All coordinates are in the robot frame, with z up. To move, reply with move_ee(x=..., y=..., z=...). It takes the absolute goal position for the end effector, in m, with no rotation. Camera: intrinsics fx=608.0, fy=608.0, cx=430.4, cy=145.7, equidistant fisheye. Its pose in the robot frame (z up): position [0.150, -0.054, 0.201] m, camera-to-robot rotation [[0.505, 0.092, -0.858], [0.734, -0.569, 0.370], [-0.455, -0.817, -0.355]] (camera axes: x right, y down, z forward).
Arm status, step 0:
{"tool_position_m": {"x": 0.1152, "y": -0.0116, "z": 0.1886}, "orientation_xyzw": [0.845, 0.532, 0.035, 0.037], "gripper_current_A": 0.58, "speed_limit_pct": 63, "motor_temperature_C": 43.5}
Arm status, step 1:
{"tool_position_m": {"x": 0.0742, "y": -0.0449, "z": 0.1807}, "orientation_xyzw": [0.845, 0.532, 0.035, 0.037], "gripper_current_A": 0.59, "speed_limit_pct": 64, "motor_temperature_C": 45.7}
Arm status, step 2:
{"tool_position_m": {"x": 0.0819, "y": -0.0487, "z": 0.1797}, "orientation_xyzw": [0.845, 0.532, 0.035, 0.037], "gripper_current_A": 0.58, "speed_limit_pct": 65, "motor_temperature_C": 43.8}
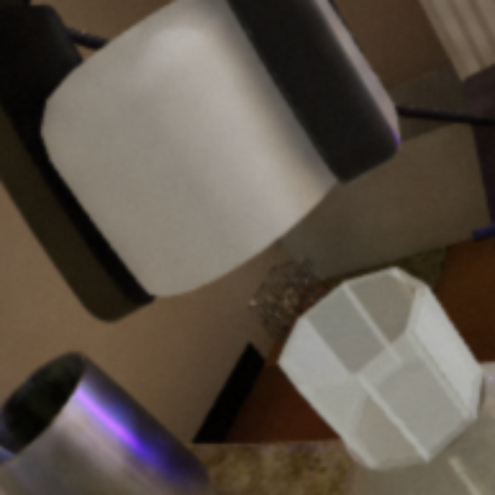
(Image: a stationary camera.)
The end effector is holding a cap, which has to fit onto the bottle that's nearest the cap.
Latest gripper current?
0.58 A
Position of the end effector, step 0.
{"x": 0.1152, "y": -0.0116, "z": 0.1886}
